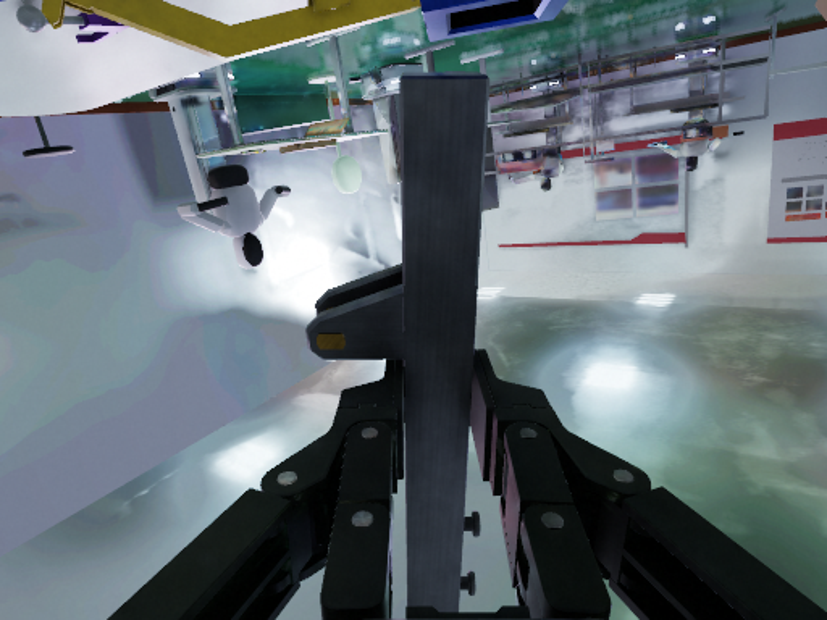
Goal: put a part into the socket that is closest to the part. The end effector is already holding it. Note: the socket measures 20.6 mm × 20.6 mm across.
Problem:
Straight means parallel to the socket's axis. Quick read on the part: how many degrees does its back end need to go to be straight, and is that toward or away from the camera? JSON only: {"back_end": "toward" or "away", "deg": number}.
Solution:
{"back_end": "toward", "deg": 9}
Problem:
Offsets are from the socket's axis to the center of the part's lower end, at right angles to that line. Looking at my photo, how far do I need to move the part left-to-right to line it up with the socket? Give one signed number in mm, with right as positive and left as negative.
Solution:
+13.4 mm
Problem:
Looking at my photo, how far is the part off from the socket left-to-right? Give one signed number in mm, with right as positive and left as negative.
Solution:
-13.4 mm
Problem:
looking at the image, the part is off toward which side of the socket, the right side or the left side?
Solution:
the left side
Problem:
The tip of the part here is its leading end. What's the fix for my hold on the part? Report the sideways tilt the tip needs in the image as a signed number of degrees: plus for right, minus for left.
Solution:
-9°
